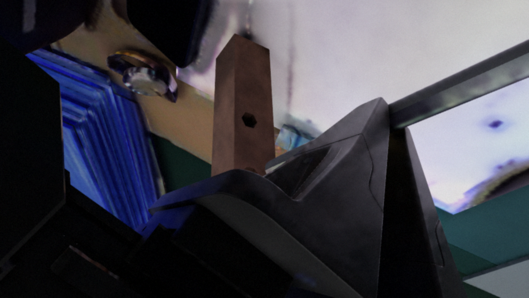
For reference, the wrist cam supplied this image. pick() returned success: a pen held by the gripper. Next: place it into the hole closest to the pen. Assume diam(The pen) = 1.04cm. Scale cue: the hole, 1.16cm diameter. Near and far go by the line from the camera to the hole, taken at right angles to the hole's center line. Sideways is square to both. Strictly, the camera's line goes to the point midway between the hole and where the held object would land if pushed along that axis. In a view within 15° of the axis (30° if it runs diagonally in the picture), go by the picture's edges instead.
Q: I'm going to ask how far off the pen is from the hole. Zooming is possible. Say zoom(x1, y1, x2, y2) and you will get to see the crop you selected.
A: zoom(200, 130, 300, 230)
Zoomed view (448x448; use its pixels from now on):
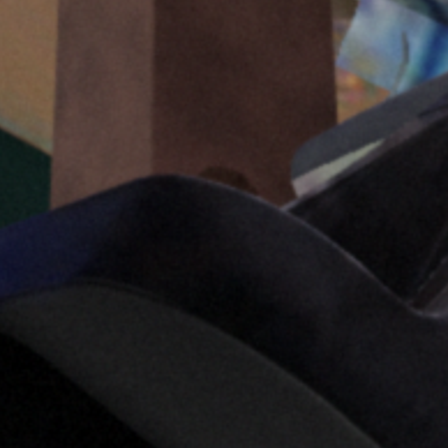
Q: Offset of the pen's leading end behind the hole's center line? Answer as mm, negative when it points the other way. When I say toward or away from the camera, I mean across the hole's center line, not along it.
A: 0.4
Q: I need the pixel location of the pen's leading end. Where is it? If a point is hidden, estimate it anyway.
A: (317, 181)
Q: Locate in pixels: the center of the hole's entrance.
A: (226, 209)
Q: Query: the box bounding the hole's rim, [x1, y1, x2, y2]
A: [187, 166, 263, 253]
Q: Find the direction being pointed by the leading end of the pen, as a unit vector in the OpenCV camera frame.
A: [-0.58, 0.31, 0.75]
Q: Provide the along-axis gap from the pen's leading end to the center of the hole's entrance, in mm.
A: 17.6
